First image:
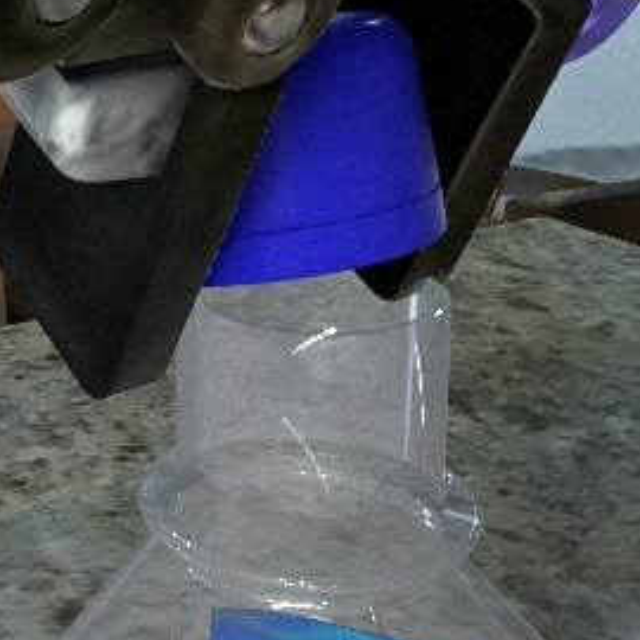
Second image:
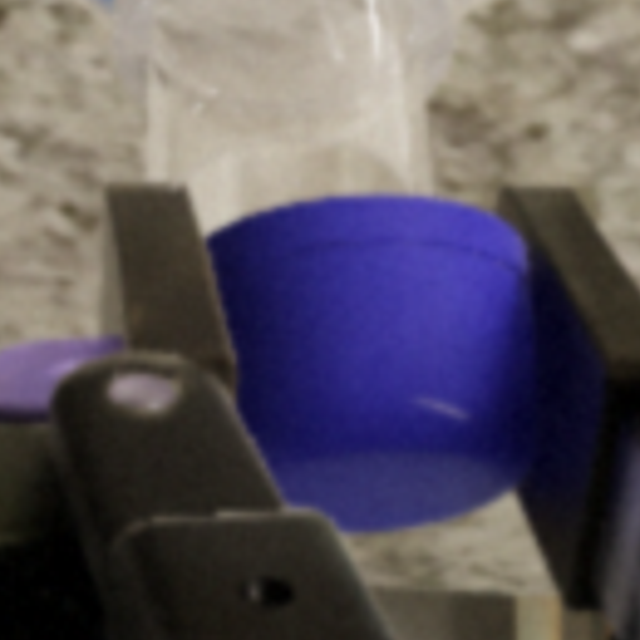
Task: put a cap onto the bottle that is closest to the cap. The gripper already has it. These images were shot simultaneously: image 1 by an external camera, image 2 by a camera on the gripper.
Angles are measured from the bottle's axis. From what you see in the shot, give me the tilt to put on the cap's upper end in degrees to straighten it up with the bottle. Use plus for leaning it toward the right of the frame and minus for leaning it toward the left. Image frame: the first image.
10°

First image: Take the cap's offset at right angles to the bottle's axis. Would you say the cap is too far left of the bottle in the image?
Yes

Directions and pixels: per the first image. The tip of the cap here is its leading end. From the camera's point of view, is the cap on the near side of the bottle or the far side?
The near side.

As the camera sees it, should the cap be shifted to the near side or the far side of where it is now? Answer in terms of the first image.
the far side

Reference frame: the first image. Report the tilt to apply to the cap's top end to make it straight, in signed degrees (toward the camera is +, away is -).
+6°

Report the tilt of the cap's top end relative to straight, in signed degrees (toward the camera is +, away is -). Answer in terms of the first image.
-6°
